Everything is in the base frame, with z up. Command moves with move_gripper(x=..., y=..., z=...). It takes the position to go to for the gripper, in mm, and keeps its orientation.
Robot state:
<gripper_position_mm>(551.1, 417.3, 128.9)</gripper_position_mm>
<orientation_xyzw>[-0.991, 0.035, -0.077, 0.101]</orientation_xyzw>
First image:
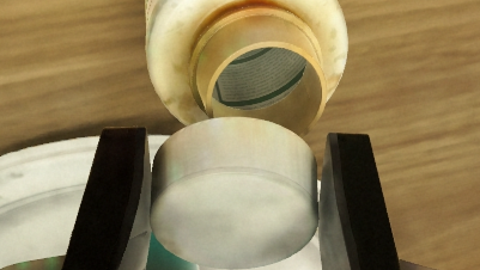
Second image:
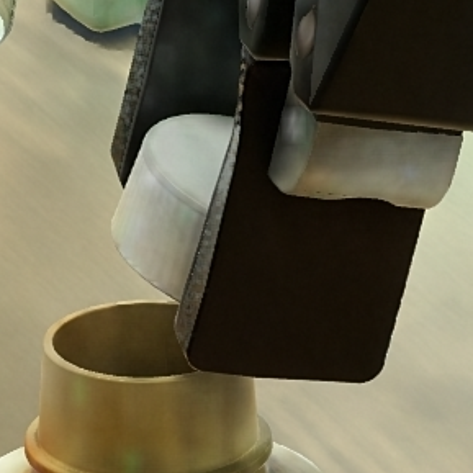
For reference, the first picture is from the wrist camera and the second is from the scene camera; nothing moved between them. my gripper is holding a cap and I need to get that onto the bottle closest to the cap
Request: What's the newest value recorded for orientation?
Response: [-0.991, 0.035, -0.077, 0.101]
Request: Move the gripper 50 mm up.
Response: move_gripper(x=551.1, y=417.3, z=178.9)
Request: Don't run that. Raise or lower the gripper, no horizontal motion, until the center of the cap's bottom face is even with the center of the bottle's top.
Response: move_gripper(x=551.1, y=417.3, z=118.8)
